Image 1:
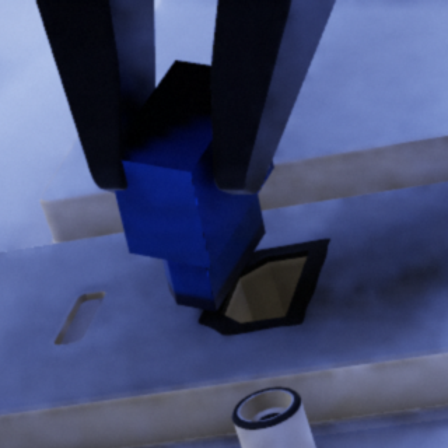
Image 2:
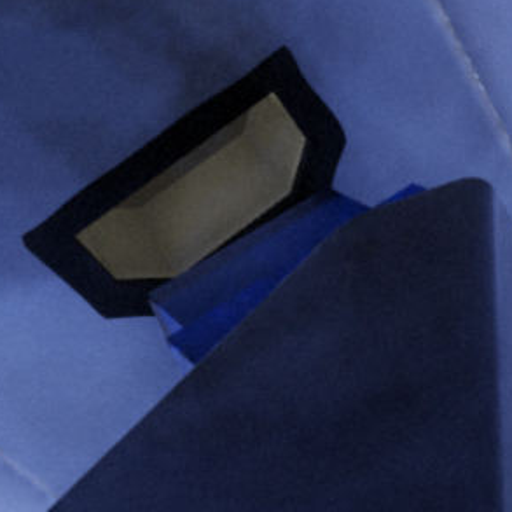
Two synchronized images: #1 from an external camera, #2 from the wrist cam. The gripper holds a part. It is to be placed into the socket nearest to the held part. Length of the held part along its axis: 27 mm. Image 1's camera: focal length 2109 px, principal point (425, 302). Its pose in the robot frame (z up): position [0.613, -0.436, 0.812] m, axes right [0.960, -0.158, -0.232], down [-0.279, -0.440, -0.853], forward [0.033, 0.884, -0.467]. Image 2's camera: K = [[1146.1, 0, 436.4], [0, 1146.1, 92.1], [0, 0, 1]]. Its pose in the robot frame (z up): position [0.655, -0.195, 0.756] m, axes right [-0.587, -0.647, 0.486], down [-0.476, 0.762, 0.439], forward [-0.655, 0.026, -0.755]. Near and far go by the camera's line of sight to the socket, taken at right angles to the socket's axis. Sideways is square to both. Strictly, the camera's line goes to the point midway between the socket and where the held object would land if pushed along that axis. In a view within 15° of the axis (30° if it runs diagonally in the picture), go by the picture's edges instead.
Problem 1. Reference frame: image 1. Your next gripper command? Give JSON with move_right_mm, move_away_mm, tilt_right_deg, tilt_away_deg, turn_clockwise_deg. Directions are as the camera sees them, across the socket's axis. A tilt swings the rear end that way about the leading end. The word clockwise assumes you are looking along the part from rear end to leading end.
{"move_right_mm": 5.8, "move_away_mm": -2.4, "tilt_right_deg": -5, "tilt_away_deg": 16, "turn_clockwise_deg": 0}
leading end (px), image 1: (215, 266)
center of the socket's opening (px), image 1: (265, 286)
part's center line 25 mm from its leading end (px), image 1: (184, 124)
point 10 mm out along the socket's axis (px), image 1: (246, 223)
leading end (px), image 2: (257, 279)
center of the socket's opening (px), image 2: (203, 202)
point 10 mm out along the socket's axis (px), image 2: (250, 273)
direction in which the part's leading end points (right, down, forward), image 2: [-0.58, -0.18, 0.79]
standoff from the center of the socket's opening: 4 mm
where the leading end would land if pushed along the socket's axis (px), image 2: (239, 251)
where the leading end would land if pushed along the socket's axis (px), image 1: (223, 291)
